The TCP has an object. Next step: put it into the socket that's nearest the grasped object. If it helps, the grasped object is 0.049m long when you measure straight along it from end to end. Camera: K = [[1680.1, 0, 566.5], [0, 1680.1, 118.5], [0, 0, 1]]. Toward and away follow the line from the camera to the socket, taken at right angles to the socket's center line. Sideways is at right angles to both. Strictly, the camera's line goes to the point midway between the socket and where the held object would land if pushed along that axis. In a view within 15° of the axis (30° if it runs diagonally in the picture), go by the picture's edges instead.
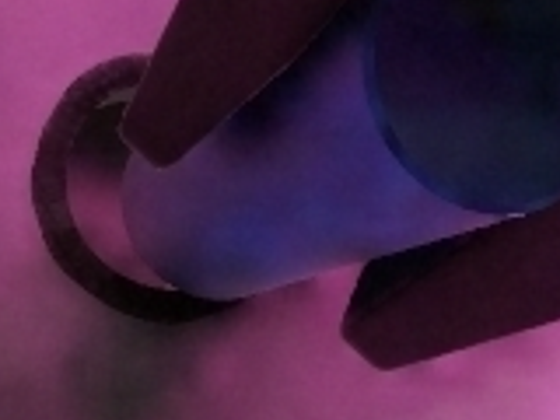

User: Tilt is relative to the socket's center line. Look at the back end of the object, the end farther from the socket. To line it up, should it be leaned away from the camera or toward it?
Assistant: Away

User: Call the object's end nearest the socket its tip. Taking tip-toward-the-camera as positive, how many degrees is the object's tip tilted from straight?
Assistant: -1.7 degrees

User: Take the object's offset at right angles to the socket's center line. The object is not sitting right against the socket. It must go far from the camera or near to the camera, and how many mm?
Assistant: Near to the camera, by 2.0 mm.

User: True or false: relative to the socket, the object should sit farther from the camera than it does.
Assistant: False

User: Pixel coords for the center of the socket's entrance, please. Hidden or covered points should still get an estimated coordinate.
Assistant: (172,183)

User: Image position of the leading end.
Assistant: (218,200)

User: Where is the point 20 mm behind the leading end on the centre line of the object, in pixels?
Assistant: (307,159)

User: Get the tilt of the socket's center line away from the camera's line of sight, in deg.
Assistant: 20.5

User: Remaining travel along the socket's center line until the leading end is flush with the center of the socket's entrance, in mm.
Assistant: 1.9 mm

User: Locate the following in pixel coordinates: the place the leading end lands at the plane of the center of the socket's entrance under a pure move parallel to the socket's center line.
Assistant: (210,204)

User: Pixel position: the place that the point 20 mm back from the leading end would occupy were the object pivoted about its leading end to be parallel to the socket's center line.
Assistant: (314,155)
